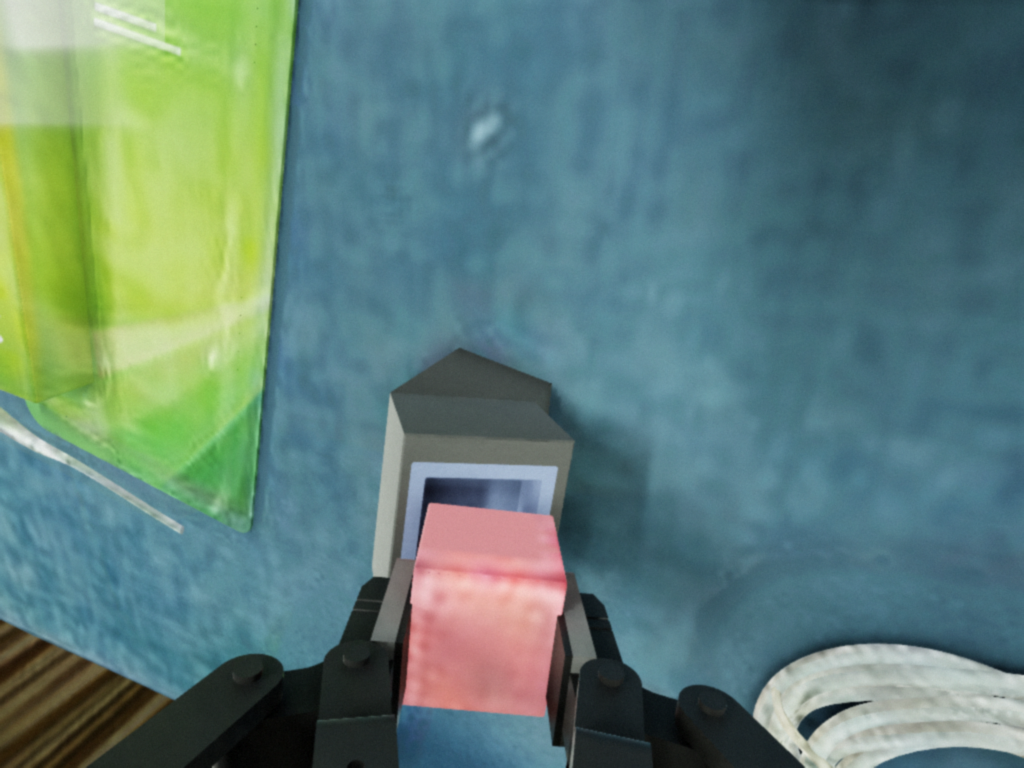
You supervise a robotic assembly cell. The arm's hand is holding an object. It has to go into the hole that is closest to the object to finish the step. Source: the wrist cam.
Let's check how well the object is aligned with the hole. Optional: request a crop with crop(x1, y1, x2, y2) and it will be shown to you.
crop(390, 360, 680, 650)
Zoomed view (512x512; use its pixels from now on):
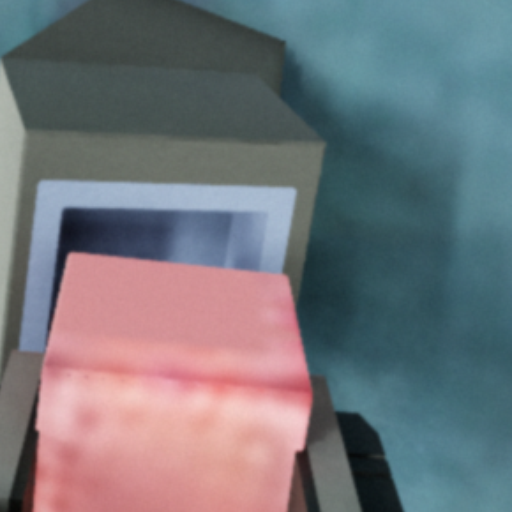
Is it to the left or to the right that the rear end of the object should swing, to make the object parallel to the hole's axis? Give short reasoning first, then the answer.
Leading end at [165, 365]
30 mm back along its center line: [162, 485]
If it were straight, that would be at [218, 487]
The difference has a component of 50.3 px to the left
At about 7.6 px/mm, that's 50.3 / 7.6 = 6.6 mm
Its rear end leans asin(6.6 / 30) = 13° that way, so its leading end points to the right
=> Right
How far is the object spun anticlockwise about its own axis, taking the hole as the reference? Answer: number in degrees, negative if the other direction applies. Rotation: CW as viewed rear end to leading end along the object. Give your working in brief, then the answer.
Across its leading end, its midline runs from [57, 355] to [272, 376]
Matched to the hole, that would run from [57, 353] to [271, 378]
So it's rolled about 1° anticlockwise
=> 1
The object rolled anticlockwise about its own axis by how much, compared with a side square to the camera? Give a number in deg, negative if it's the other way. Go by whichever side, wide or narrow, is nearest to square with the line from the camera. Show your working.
Across its leading end, its midline runs from [57, 355] to [272, 376]
Square to the camera, that would run from [56, 364] to [273, 367]
So it's rolled about 6° clockwise
=> -6
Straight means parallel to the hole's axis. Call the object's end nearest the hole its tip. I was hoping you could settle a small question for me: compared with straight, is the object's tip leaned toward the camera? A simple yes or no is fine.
No
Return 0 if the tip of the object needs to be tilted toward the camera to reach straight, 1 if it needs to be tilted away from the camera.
0
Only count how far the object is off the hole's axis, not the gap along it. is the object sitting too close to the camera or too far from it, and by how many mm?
too far from the camera, 1.4 mm
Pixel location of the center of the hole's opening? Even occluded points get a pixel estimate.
[153, 311]
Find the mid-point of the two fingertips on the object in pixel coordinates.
[162, 442]
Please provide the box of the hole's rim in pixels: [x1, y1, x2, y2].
[37, 207, 269, 411]
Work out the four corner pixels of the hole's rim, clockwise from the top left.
[62, 207], [269, 211], [235, 404], [37, 411]
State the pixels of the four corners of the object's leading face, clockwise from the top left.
[68, 250], [288, 273], [256, 474], [46, 454]
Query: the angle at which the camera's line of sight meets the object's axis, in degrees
31°
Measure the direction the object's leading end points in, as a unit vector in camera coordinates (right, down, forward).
[-0.03, -0.25, 0.97]
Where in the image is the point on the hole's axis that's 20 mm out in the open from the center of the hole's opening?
[183, 375]
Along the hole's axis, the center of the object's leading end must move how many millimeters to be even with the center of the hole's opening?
13.7 mm
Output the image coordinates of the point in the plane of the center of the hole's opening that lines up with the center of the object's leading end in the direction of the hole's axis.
[146, 322]
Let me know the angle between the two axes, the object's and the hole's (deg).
15°
